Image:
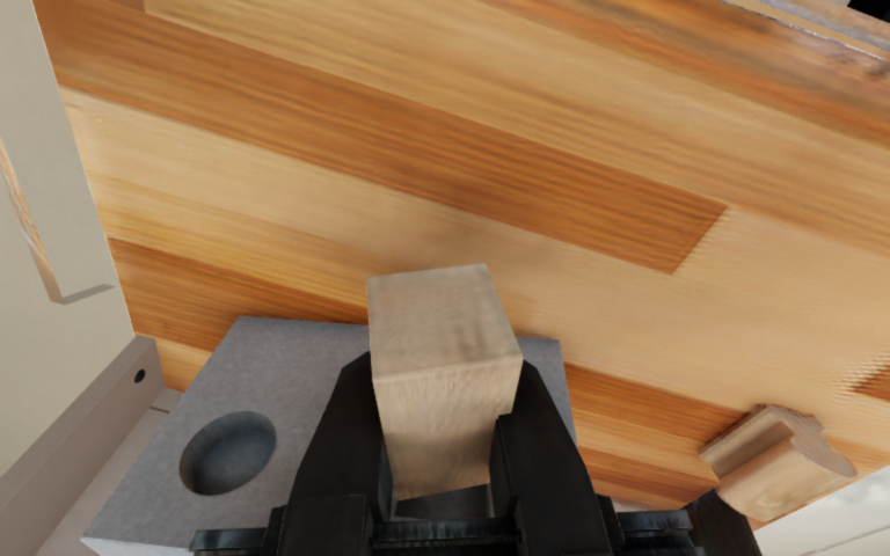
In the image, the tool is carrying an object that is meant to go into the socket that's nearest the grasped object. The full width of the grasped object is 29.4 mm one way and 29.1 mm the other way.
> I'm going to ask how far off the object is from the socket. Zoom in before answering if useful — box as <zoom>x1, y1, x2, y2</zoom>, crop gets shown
<zoom>120, 116, 560, 556</zoom>
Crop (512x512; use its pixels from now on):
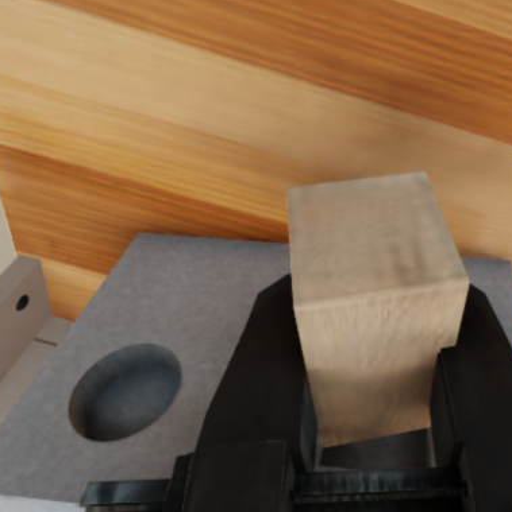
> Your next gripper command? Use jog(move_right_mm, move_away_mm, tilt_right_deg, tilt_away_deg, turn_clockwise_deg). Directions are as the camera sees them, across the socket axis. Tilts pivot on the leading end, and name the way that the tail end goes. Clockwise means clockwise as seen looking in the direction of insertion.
jog(1.8, -2.1, 0, 5, 16)
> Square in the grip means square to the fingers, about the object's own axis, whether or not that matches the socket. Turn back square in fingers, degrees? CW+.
+8°
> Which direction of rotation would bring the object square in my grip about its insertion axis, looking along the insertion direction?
Clockwise
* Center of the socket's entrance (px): [376, 412]
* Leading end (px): [370, 381]
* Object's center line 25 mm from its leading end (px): [370, 332]
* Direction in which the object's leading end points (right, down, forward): [-0.01, 0.73, 0.68]
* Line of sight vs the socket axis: 27 degrees
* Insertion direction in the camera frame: [-0.01, 0.79, 0.61]
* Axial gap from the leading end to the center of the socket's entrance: 1.25 cm
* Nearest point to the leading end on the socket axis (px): [377, 388]
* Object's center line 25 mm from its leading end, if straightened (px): [370, 324]
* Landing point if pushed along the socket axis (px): [370, 405]
